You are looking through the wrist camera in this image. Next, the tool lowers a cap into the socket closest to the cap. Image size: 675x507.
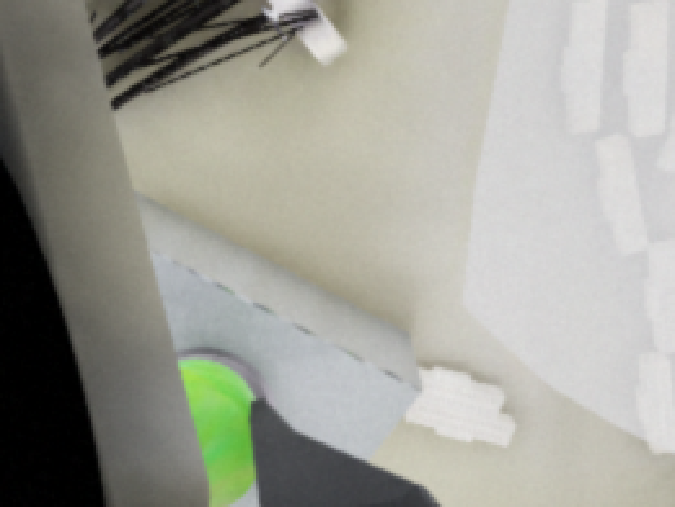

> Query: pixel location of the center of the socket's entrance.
(208, 406)
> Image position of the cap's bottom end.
(196, 416)
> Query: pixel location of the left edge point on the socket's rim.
(152, 388)
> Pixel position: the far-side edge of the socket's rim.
(194, 452)
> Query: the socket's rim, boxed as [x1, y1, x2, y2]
[151, 354, 267, 455]
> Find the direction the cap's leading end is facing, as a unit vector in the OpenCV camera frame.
[0.07, -0.24, 0.97]
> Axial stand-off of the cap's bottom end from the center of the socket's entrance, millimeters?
17 mm
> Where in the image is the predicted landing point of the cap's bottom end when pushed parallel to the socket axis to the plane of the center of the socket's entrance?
(207, 381)
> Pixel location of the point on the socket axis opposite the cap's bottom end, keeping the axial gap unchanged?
(197, 444)
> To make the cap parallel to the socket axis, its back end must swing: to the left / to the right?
left
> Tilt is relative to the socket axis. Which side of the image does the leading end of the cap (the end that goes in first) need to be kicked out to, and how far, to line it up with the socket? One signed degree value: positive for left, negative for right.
-5°
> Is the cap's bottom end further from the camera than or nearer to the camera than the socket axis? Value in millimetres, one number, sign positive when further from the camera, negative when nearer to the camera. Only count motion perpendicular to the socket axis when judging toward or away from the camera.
-7
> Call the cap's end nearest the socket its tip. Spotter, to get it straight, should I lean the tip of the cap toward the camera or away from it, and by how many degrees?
Toward the camera, 10°
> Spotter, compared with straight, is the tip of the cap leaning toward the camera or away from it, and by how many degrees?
Away from the camera, 10°
